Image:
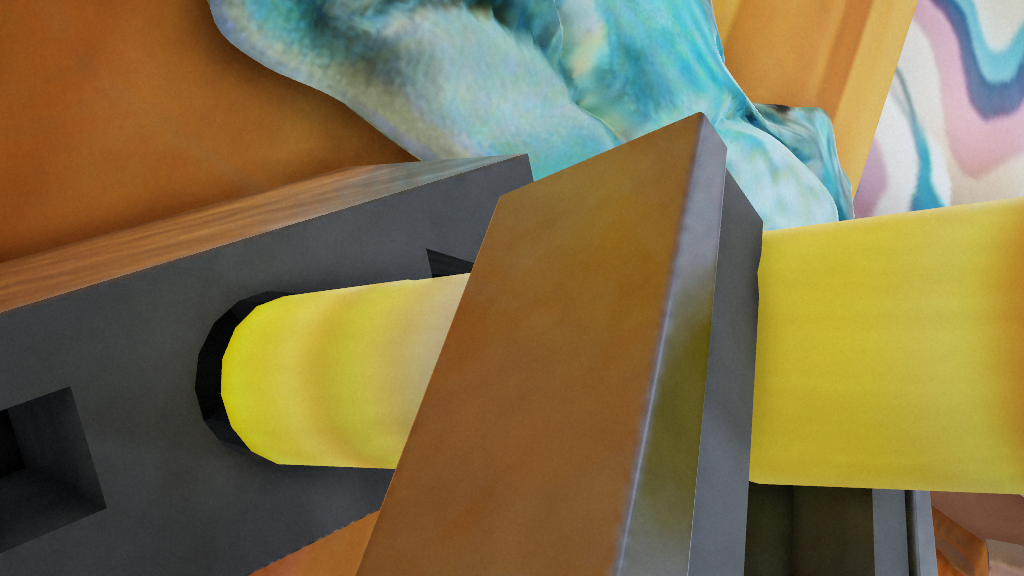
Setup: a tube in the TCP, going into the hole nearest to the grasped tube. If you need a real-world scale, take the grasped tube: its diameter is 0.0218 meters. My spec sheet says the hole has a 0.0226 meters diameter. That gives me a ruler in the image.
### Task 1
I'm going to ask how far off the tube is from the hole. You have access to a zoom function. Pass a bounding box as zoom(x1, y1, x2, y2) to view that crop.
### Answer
zoom(90, 166, 500, 576)
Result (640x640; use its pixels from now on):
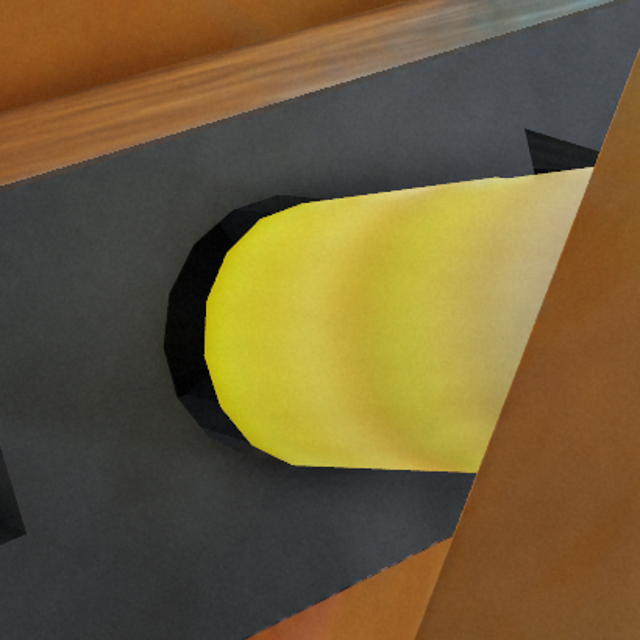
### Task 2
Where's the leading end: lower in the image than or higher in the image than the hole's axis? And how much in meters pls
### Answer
0.000 m
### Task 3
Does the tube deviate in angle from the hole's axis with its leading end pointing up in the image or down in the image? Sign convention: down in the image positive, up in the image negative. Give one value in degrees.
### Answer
8
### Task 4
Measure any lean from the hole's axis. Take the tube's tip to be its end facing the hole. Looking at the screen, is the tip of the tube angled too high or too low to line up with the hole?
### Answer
Too low
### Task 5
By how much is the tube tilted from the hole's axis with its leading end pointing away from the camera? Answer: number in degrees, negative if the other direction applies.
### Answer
-4
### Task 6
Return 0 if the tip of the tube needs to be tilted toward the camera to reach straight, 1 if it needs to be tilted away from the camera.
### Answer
1
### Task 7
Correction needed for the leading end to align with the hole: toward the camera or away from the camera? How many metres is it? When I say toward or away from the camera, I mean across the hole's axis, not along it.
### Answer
0.000 m
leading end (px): [316, 334]
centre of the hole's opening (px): [288, 326]
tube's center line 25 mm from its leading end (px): [508, 325]
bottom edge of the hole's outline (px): [259, 459]
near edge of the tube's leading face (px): [202, 310]
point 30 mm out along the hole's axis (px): [484, 366]
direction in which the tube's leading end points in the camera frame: [-0.71, 0.08, 0.70]
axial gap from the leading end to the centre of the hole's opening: 0.004 m
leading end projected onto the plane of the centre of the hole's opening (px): [291, 329]
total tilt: 9°
